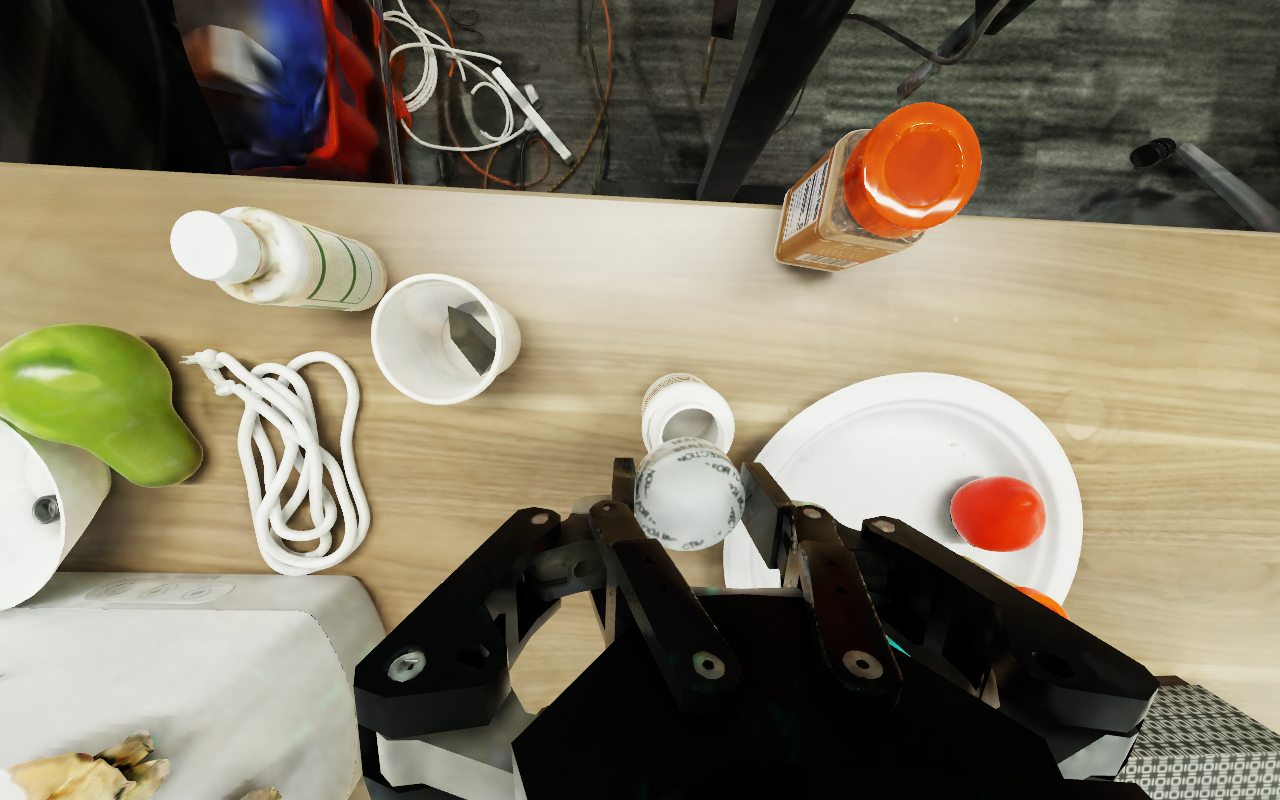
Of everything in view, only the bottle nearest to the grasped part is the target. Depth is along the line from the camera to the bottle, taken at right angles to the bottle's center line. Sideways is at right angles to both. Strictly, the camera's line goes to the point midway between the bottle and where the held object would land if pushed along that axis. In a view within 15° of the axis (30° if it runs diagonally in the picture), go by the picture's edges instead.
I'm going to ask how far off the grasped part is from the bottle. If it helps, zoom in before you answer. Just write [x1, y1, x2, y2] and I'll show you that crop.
[580, 380, 770, 570]
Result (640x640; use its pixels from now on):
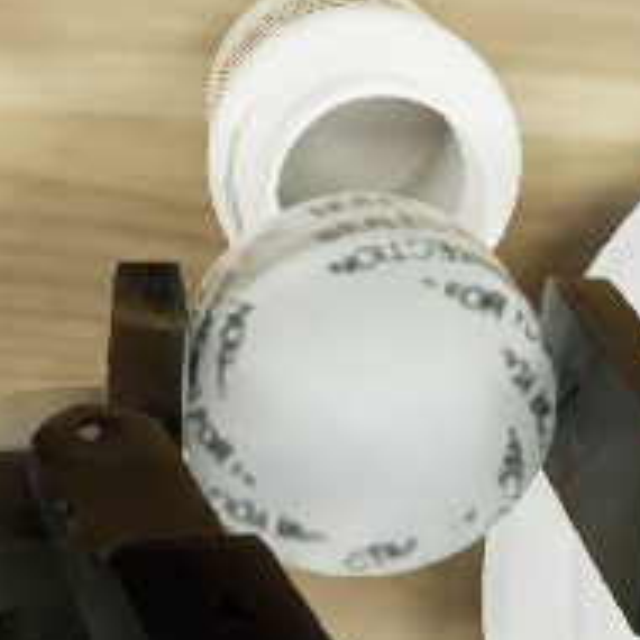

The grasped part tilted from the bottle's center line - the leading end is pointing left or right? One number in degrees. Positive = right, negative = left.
-1

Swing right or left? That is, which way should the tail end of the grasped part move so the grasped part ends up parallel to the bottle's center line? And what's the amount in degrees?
1° left

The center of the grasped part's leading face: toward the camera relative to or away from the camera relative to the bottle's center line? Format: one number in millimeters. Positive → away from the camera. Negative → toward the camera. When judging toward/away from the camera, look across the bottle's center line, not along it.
6.9

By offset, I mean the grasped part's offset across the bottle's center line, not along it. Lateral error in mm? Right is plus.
-9.9 mm

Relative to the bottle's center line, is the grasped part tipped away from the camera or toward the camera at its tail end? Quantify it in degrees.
8° away

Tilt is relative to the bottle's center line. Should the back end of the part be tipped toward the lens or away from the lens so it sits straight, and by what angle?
Toward the lens, 8°

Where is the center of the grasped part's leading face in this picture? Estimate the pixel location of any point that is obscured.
[350, 347]

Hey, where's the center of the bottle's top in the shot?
[380, 199]

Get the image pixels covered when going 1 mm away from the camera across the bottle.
7.3

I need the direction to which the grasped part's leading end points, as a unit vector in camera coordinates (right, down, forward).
[-0.07, -0.27, 0.96]

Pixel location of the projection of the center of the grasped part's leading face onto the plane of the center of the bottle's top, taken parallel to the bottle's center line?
[329, 271]

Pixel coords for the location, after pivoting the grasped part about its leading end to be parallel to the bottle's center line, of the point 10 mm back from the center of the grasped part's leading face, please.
[359, 377]

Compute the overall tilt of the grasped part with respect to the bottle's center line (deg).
8
